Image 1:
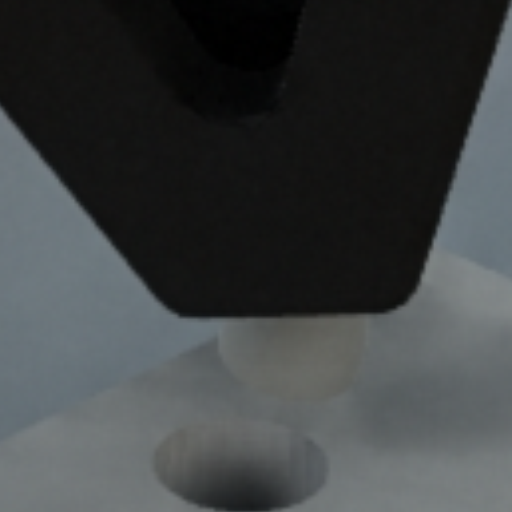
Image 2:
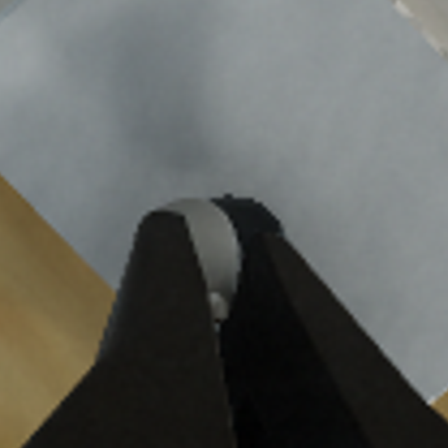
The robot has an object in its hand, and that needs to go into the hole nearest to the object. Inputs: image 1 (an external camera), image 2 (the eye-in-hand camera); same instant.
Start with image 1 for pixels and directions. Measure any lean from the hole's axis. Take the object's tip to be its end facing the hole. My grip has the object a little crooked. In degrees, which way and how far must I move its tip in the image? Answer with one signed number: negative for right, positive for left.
-8°

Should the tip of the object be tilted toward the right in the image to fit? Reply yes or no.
yes

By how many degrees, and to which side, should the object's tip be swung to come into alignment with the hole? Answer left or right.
8 degrees, right

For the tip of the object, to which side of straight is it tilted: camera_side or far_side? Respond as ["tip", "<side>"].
["tip", "far_side"]

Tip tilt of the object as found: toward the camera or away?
As found, the tip is tilted 11° away from the camera.

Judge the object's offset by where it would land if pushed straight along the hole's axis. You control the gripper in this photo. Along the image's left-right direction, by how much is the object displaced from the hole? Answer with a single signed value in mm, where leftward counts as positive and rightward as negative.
-2.5 mm

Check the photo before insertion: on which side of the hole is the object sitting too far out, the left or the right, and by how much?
The right, 2.5 mm

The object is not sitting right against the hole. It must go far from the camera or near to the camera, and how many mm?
Near to the camera, by 4.2 mm.

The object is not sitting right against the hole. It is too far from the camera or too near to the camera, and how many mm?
Too far from the camera, by 4.2 mm.

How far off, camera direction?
4.2 mm too far from the camera.
